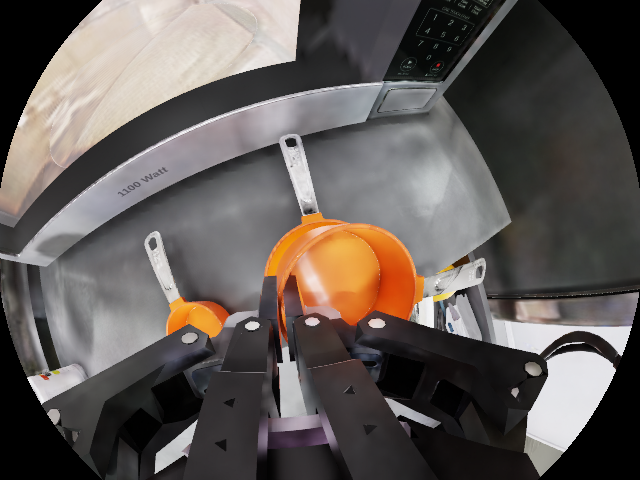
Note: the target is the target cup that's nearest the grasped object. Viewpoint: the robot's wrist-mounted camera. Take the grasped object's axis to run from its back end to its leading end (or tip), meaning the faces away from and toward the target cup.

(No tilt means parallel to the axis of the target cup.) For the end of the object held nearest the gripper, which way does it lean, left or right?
right
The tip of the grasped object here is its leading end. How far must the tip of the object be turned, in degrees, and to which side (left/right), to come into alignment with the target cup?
10 degrees, right
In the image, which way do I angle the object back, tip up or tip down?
Tip down
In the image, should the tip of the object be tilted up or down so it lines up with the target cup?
down
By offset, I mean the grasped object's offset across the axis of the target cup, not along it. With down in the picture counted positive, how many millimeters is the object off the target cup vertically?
1.2 mm
